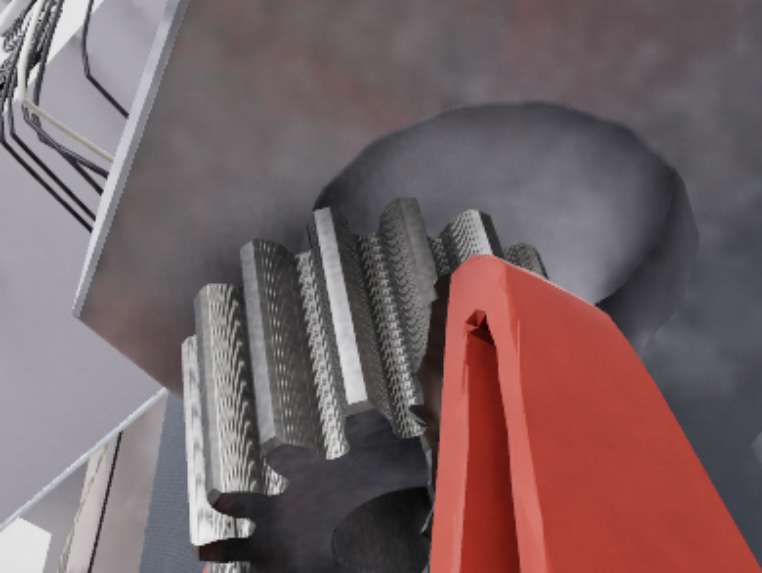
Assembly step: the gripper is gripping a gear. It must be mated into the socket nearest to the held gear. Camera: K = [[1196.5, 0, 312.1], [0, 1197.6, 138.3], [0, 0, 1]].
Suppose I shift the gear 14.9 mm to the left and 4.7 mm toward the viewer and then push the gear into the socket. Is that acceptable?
Not yet. That move goes the wrong way. Swing the gear's tail end 6.9 degrees to the left and 5.8 degrees toward the viewer, pivoting on its leading end. Shift the gear 14.9 mm to the right and 4.7 mm toward the viewer. Then slide it straight in.
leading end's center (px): (370, 333)
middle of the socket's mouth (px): (496, 265)
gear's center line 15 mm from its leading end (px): (393, 444)
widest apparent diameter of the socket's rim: 400 px
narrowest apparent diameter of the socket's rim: 299 px
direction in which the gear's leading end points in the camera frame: [-0.12, -0.63, 0.77]
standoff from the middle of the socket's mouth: 4.0 mm
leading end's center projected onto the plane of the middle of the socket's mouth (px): (369, 309)
